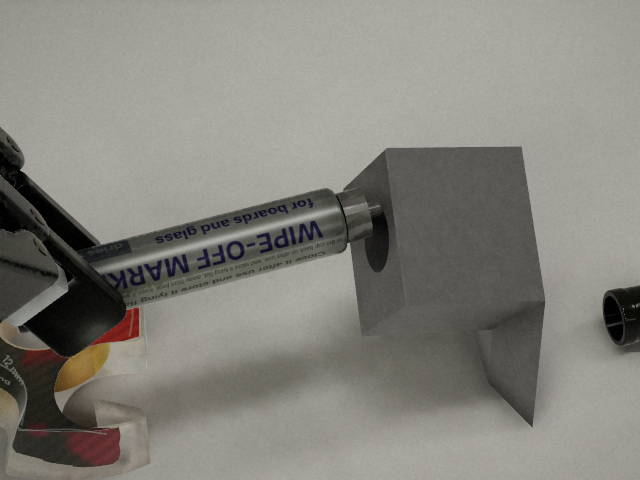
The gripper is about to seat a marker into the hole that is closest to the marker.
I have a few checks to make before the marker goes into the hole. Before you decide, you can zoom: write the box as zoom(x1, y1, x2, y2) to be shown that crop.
zoom(130, 50, 500, 420)
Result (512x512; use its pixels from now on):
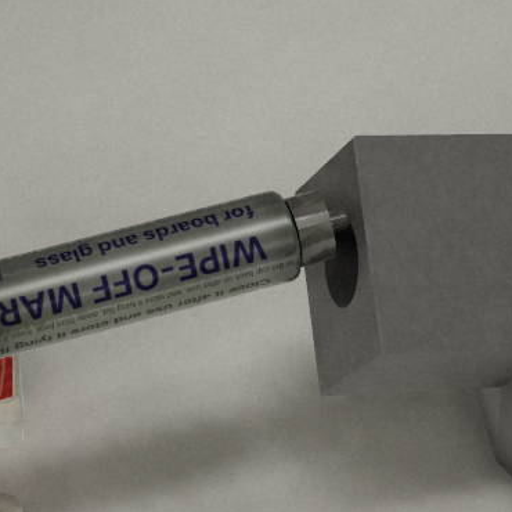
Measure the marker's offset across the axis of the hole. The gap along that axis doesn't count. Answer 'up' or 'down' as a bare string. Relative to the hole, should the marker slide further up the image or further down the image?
down
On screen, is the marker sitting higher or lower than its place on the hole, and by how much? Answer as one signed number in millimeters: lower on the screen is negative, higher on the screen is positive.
+9 mm
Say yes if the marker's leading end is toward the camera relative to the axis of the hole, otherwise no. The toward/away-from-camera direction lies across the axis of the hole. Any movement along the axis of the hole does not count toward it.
Yes
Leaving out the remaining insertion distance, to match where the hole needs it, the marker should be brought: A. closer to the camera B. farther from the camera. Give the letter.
B
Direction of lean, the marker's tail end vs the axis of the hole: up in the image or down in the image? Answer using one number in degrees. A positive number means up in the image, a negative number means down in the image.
-13
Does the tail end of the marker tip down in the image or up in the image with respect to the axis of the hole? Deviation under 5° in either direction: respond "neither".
Down
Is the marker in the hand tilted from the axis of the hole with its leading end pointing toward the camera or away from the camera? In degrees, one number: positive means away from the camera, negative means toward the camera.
-5
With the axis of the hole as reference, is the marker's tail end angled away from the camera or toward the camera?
Away
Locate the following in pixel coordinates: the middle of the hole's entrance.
(341, 261)
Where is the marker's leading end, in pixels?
(350, 217)
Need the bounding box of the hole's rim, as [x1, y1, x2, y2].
[324, 213, 358, 308]
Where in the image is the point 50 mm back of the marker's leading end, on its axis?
(110, 279)
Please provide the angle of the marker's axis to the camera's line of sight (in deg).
74°
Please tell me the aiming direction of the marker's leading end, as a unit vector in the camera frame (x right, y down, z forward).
[0.94, -0.25, 0.23]
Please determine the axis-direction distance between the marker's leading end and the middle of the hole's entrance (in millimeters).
1 mm
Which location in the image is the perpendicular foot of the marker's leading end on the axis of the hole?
(334, 261)
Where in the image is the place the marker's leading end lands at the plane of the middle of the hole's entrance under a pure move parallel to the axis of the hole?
(357, 216)
